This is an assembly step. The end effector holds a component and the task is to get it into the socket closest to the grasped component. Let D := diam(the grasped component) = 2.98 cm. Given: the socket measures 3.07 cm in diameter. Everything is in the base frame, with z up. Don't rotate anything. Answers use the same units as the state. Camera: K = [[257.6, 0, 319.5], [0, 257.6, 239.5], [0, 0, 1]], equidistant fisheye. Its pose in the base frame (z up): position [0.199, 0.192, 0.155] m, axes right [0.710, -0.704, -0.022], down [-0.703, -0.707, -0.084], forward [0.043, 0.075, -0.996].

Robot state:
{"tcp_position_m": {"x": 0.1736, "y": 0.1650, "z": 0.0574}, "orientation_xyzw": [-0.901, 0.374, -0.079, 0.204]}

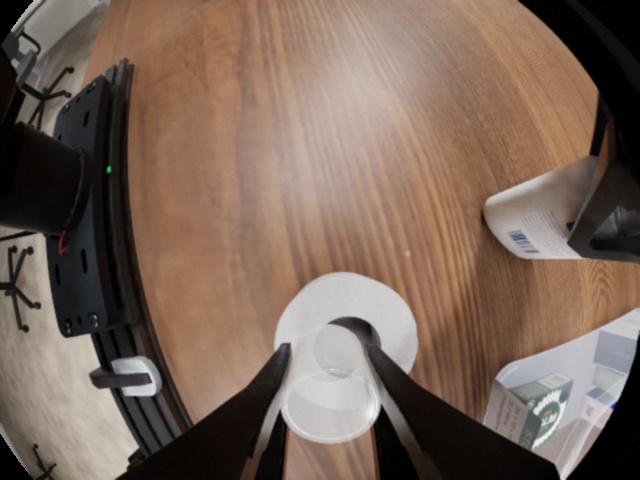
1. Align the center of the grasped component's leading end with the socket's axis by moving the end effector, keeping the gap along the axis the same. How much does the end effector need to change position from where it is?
{"x": 0.0074, "y": -0.0048, "z": 0.0000}
